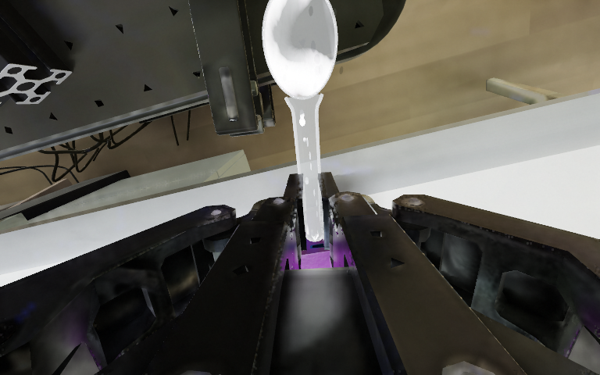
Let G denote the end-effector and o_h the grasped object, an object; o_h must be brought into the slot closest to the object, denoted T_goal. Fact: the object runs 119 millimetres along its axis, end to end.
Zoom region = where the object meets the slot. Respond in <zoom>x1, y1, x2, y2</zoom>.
<zoom>240, 170, 350, 280</zoom>
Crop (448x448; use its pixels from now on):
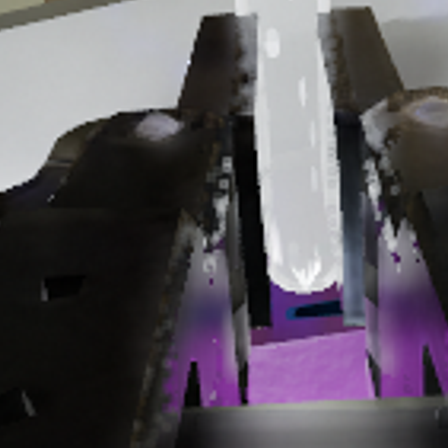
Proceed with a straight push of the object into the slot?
No. Swing the object's tail end 5° left and 15° away from the camera, pivoting on its leading end. Move the object 3 mm right and 2 mm away from the camera. Then slide it straight in.
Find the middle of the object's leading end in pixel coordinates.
(306, 288)
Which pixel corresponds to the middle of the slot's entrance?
(333, 308)
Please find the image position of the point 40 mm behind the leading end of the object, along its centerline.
(289, 61)
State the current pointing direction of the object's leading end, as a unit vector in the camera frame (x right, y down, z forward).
[0.09, 0.82, 0.56]
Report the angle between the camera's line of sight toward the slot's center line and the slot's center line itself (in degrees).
56°
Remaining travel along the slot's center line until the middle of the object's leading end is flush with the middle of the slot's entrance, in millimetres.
5 mm
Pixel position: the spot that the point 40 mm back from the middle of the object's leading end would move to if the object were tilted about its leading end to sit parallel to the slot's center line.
(255, 32)
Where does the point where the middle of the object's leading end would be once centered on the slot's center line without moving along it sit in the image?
(328, 278)
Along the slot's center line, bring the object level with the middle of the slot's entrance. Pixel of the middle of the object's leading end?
(312, 318)
